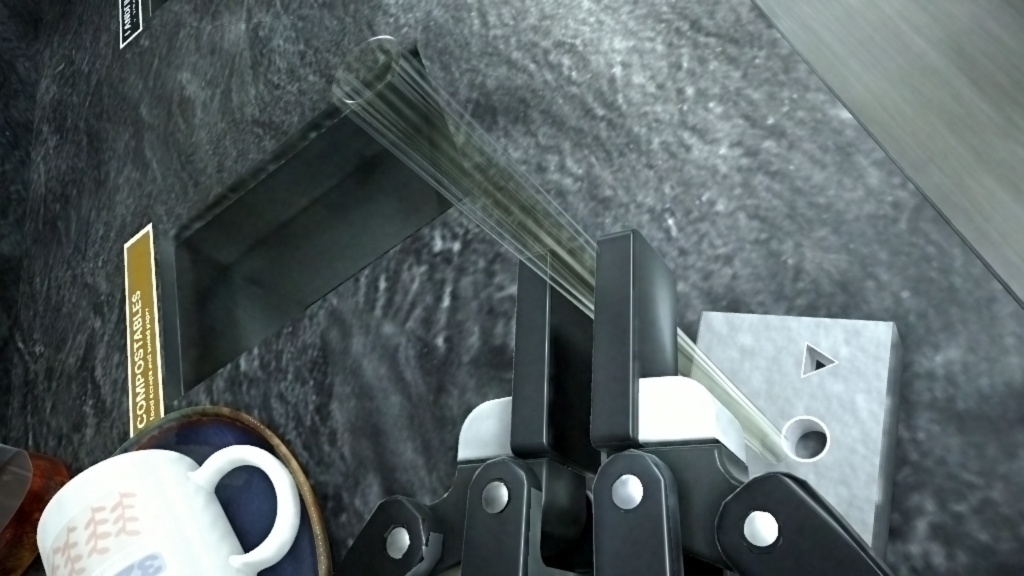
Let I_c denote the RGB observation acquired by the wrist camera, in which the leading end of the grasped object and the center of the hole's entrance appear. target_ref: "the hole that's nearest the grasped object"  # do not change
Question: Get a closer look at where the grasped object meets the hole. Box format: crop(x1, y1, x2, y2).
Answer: crop(690, 360, 860, 530)
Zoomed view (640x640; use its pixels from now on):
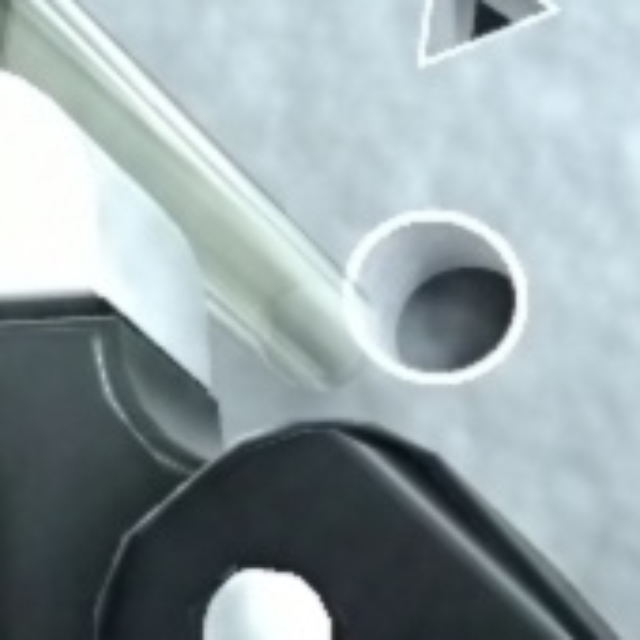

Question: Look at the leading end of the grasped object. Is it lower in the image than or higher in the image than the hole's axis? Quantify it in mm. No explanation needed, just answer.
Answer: 4.1 mm lower

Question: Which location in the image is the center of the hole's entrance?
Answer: (433, 296)

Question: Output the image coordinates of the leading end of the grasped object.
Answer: (316, 330)

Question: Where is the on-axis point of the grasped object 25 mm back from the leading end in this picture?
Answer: (243, 262)

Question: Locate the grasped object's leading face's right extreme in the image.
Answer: (378, 322)

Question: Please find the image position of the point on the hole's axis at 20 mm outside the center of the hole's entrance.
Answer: (385, 242)

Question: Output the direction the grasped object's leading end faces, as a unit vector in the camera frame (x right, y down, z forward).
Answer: [0.50, 0.38, 0.78]

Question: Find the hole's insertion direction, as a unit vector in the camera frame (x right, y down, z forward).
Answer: [0.50, 0.38, 0.78]

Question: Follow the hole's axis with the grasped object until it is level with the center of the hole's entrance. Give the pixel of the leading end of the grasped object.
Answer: (342, 353)
